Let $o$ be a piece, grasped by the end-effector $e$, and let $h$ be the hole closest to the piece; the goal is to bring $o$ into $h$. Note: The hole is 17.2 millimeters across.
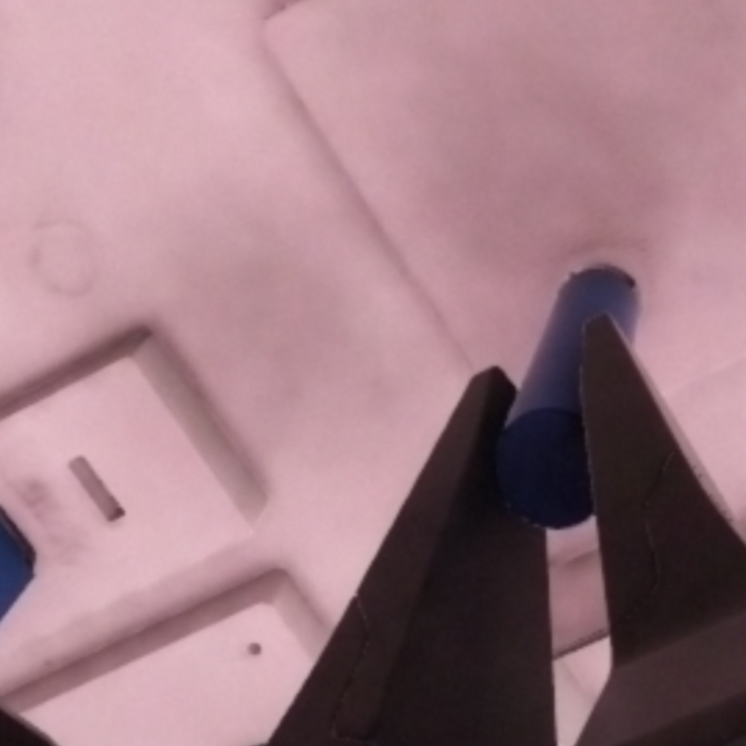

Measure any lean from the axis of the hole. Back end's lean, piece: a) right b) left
b

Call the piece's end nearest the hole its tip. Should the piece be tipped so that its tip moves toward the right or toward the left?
Its tip should move toward the left.

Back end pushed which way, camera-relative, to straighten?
Away from the camera.

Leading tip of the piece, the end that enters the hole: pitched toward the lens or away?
Away

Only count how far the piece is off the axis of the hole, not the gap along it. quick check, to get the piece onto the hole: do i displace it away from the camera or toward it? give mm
away from the camera, 4 mm

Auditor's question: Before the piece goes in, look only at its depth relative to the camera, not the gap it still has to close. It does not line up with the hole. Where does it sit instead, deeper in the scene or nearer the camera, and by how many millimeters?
Nearer the camera, 4 mm

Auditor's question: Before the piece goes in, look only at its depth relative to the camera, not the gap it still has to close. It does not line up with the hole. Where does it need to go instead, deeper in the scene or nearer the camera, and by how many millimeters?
Deeper in the scene, 4 mm
